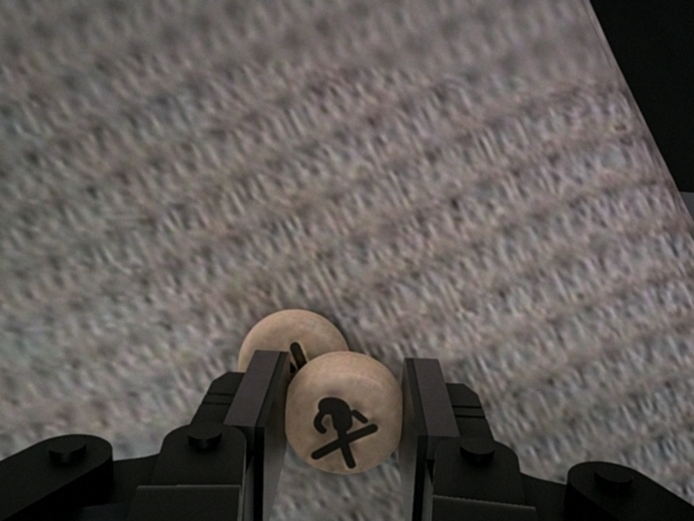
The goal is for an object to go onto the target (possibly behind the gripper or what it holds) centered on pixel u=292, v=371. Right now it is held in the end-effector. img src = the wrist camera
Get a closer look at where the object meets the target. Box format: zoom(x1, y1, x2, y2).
zoom(170, 211, 480, 521)
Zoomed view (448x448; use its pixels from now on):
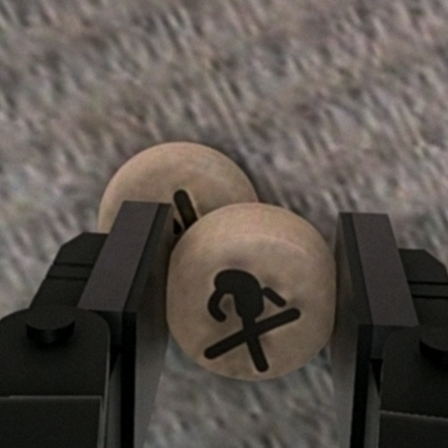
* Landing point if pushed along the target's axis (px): (253, 260)

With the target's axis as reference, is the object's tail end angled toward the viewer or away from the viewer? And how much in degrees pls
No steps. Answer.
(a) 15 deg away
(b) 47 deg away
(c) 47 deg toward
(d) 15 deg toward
a
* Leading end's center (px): (252, 270)
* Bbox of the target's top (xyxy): [99, 155, 255, 308]
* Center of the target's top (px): (176, 232)
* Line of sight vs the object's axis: 32 deg

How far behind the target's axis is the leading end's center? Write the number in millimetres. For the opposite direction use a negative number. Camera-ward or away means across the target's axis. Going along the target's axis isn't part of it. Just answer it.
+2.0
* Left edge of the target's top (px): (99, 217)
